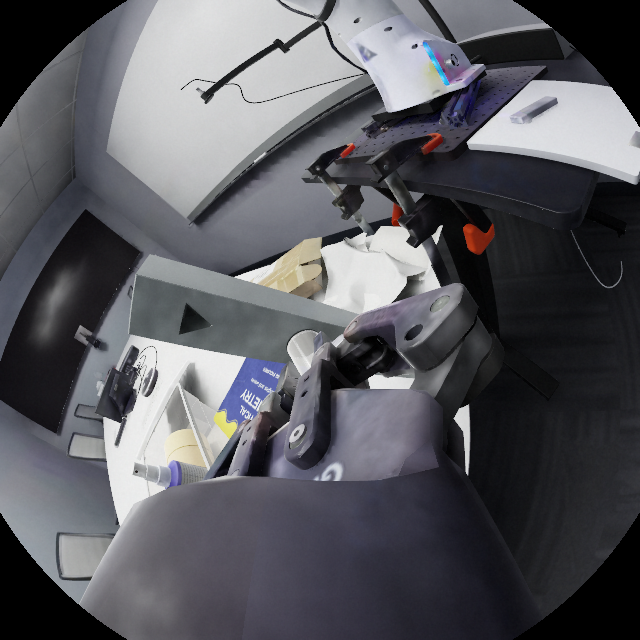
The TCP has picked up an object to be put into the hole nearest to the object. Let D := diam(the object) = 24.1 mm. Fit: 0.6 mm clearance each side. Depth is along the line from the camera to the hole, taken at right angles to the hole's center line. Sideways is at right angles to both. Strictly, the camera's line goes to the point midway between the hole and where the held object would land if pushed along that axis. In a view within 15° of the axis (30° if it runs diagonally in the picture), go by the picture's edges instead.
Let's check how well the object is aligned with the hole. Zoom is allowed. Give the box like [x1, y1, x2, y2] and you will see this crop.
[260, 280, 360, 380]
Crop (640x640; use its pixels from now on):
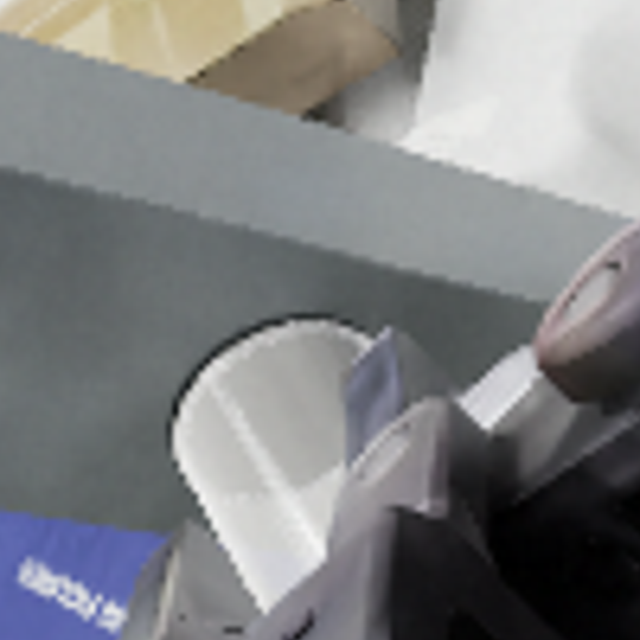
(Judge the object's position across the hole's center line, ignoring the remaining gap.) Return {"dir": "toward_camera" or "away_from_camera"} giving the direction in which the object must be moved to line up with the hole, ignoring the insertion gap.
{"dir": "away_from_camera"}
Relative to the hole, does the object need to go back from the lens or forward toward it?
Back from the lens, 2 mm.
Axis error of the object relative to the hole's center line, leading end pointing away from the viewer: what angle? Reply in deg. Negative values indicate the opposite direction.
-3.6
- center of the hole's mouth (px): (282, 413)
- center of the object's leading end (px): (284, 414)
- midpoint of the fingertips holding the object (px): (338, 512)
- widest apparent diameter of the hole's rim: 236 px
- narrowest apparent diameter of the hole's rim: 176 px
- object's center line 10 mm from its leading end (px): (319, 476)
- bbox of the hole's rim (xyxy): [169, 314, 391, 505]
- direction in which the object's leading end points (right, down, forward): [-0.40, -0.55, 0.74]
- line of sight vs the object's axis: 45.3°
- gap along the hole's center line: 3 mm
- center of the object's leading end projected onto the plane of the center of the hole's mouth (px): (275, 398)
